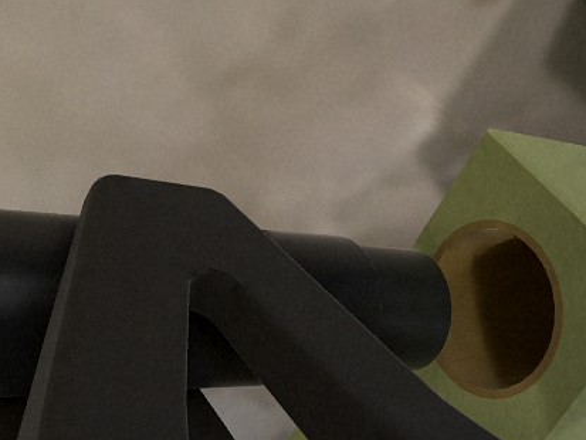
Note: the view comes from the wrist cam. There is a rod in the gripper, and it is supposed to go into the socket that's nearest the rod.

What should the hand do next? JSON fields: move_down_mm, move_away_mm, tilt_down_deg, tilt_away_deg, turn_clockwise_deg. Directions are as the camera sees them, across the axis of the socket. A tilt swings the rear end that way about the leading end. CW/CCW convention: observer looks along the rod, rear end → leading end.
{"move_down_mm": -0.1, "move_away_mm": -6.5, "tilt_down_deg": 1, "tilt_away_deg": -4, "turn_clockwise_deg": 0}

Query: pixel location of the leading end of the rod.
(409, 309)

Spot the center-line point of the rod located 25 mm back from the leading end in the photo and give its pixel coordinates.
(247, 306)

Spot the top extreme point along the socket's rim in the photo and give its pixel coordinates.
(484, 228)

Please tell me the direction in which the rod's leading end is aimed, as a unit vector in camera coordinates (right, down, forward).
[0.77, 0.14, 0.62]

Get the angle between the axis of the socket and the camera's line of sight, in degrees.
37.7°

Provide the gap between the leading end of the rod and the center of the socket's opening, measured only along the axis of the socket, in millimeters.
8 mm

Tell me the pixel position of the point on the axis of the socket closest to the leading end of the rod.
(448, 308)

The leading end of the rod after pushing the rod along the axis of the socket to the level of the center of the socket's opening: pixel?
(448, 308)
